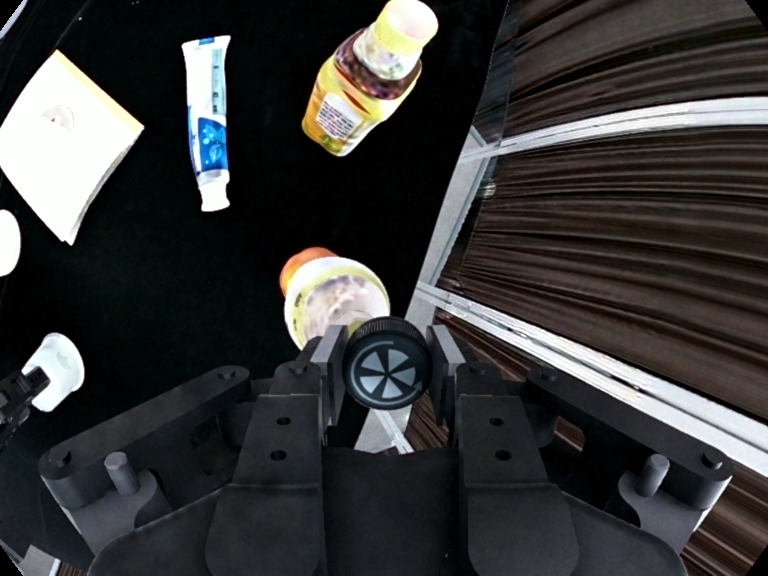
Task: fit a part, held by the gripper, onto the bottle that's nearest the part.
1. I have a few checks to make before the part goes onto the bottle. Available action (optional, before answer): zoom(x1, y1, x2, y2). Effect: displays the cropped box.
zoom(320, 280, 490, 450)
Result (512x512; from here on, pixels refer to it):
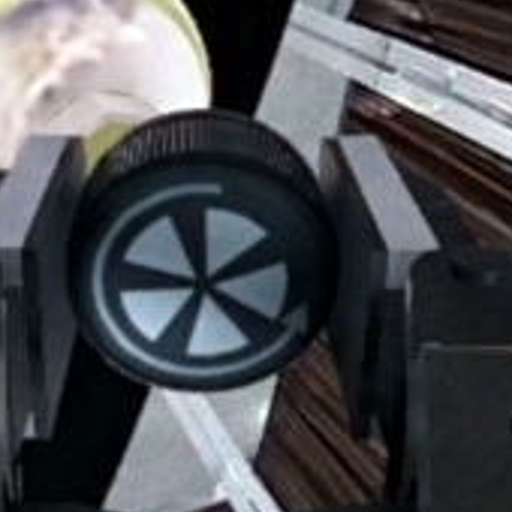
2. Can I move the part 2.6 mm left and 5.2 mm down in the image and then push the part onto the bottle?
Not yet. Tilt the part's back end 19° right, pivoting on its leading end. Then make that move, and slide it straight on.
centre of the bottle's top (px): (123,189)
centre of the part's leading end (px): (201,226)
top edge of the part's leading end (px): (201,107)
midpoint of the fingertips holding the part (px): (202,226)
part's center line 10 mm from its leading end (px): (202,261)
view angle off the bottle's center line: 25°
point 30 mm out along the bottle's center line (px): (185,269)
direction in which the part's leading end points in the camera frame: [0.00, -0.21, 0.98]
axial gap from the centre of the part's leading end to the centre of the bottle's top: 28.8 mm
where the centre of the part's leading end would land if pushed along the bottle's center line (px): (138,156)
